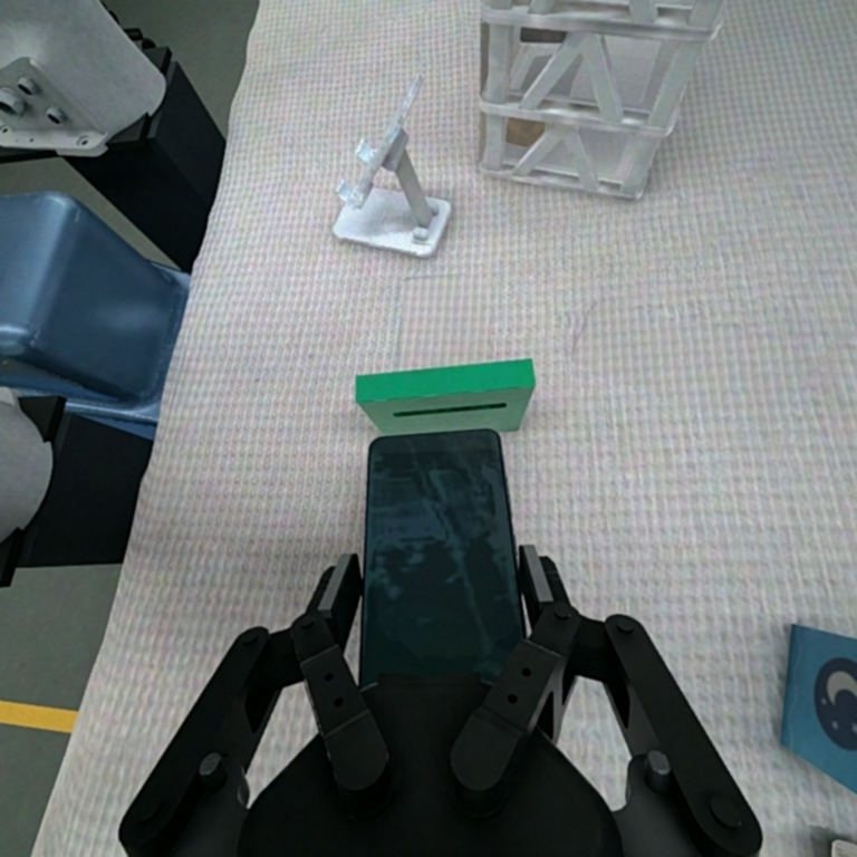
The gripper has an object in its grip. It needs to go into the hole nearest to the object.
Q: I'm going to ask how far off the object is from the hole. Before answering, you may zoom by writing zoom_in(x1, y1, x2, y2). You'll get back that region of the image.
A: zoom_in(190, 290, 600, 700)
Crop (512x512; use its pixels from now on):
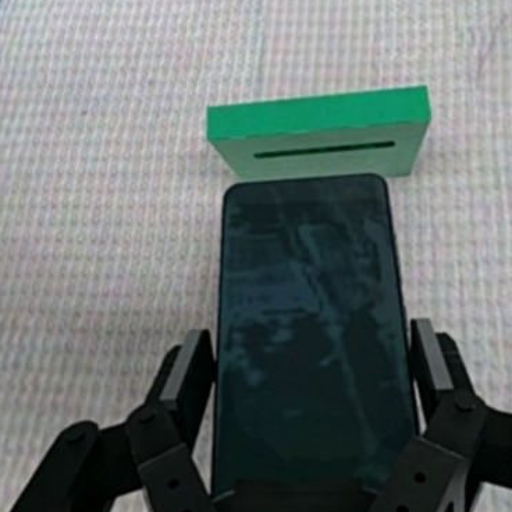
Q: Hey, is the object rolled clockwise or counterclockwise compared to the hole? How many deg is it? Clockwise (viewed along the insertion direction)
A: Clockwise, 1°
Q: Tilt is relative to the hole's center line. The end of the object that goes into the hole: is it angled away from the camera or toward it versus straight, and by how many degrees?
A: Away from the camera, 10°
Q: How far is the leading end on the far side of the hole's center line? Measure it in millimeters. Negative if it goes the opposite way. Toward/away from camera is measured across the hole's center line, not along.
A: -31.5
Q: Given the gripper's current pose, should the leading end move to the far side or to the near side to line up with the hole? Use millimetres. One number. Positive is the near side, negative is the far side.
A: -31.5
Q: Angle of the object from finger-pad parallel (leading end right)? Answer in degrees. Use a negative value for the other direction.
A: 0
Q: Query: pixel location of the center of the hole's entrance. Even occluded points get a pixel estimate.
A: (323,150)
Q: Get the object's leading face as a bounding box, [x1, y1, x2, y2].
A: [232, 170, 378, 187]
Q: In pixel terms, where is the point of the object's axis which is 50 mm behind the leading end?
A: (308,288)
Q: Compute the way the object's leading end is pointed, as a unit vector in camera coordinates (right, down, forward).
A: [-0.03, -0.89, 0.46]
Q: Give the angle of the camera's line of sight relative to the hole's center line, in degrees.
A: 70°
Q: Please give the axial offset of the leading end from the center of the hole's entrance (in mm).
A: 24.7 mm
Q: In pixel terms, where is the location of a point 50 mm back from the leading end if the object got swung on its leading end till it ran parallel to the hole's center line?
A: (310,291)
